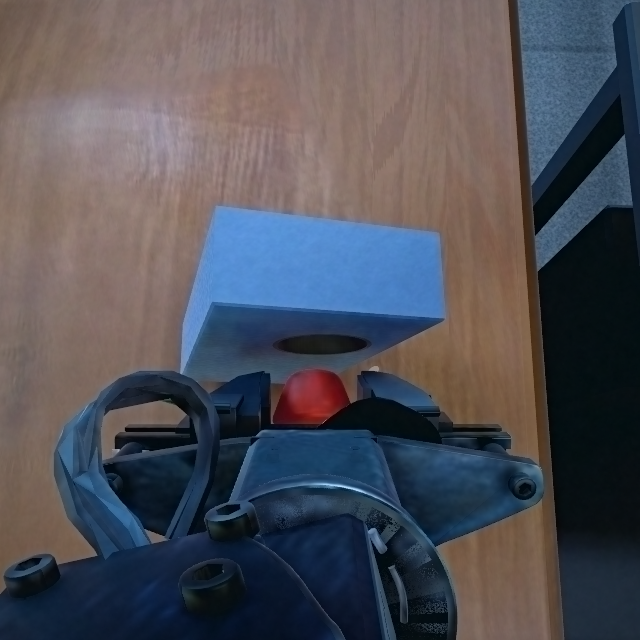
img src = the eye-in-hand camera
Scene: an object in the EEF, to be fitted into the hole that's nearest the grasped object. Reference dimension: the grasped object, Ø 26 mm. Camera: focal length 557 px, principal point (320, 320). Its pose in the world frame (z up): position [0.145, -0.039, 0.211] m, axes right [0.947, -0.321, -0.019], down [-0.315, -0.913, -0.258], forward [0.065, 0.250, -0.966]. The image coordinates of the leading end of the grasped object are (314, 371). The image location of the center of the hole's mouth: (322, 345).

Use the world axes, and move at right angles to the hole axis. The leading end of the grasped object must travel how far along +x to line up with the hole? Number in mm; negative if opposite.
3

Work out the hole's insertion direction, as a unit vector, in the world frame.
[0.31, 0.95, 0.00]

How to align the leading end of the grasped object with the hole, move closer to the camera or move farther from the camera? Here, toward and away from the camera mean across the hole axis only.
Closer

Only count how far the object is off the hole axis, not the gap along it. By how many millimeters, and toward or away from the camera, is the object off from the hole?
8 mm away from the camera.

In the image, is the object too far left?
Yes

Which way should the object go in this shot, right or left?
It should go right.

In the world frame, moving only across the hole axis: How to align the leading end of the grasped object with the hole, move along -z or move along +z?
+z

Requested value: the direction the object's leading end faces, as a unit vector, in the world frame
[0.31, 0.95, -0.09]

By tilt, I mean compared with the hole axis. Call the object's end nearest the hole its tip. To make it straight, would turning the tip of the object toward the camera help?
Yes

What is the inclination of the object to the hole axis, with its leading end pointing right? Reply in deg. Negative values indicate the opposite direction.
0
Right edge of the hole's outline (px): (367, 344)
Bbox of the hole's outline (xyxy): [276, 334, 367, 354]
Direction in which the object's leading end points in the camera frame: [-0.01, -0.94, 0.34]
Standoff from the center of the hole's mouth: 7 mm
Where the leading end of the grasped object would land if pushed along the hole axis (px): (313, 350)
